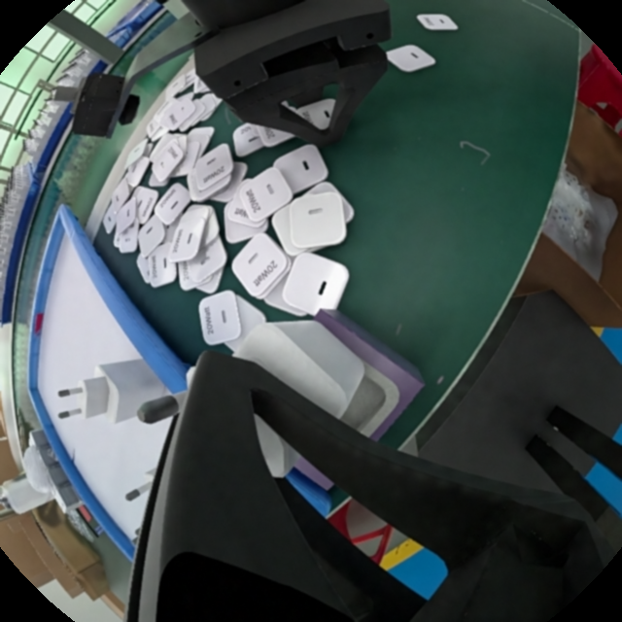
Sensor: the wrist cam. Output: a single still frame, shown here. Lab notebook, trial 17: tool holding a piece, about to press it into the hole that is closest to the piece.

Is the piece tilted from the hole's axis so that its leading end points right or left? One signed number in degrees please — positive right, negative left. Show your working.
Leading end at [314, 370]
20 mm back along its center line: [298, 381]
If it were straight, that would be at [298, 381]
The difference has a component of 0.1 px right
At about 2.71 px/mm, that's 0.1 / 2.71 = 0.0 mm
Its tail end leans asin(0.0 / 20) = 0° that way
Answer: 0

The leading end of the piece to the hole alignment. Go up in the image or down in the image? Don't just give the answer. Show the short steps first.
Leading end at [314, 370], hole at [334, 401]
Gap along the axis ≈ 2.0 mm
Pushed straight in, it lands at [316, 369]
Its miss has a component of 30.9 px up in the image
Scale that way ≈ 2.24 px/mm
Offset = 30.9 / 2.24 = 13.8 mm
Answer: down

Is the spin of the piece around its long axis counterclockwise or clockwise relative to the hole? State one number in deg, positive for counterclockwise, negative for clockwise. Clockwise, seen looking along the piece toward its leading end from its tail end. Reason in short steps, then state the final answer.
Across its leading end, its midline runs from [287, 343] to [343, 396]
Matched to the hole, that would run from [284, 346] to [346, 393]
So it's rolled about 6° clockwise
Answer: -6

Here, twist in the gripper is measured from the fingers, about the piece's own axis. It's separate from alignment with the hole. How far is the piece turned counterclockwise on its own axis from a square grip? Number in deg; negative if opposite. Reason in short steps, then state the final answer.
Across its leading end, its midline runs from [287, 343] to [343, 396]
Square in the fingers, that would run from [284, 347] to [346, 393]
So it's rolled about 7° clockwise
Answer: -7
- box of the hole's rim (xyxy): [281, 344, 392, 451]
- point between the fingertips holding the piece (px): [214, 387]
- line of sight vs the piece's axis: 20 degrees
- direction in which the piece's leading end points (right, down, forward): [0.29, 0.02, 0.96]
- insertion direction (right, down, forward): [0.30, 0.01, 0.96]
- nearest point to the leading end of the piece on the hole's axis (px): [333, 402]
